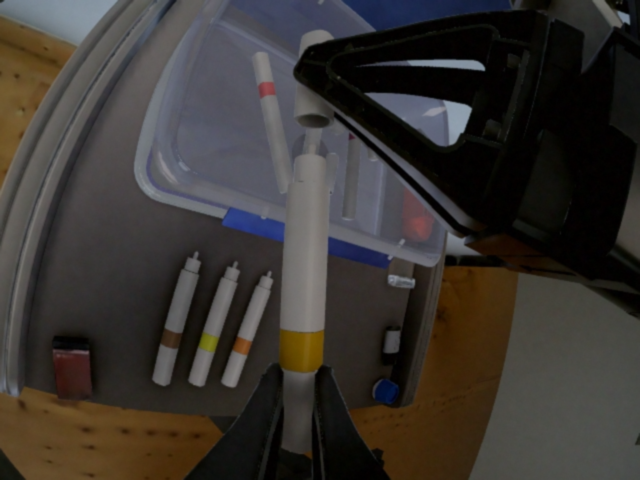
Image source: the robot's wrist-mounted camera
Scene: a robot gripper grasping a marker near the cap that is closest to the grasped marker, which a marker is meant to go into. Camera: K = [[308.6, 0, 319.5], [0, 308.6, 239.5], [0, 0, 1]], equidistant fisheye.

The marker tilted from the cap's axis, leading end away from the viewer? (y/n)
Yes
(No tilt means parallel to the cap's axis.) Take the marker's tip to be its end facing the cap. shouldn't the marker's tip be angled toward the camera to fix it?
yes
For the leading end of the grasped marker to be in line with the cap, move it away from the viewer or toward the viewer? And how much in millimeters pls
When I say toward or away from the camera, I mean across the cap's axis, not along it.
0 mm
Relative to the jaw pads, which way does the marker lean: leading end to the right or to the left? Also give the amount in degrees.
0 degrees
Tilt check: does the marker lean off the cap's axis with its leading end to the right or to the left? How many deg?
0 degrees
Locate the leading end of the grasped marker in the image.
[311, 143]
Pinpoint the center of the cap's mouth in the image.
[313, 121]
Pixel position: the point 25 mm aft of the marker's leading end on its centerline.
[307, 215]
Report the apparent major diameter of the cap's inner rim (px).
32
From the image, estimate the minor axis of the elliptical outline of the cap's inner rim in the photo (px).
13
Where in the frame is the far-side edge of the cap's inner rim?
[313, 127]
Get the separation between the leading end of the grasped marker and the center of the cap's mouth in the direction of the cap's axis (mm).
8
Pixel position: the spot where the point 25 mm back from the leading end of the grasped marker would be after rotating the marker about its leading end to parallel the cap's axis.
[307, 216]
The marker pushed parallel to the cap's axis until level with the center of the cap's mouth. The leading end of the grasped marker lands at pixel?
[312, 121]
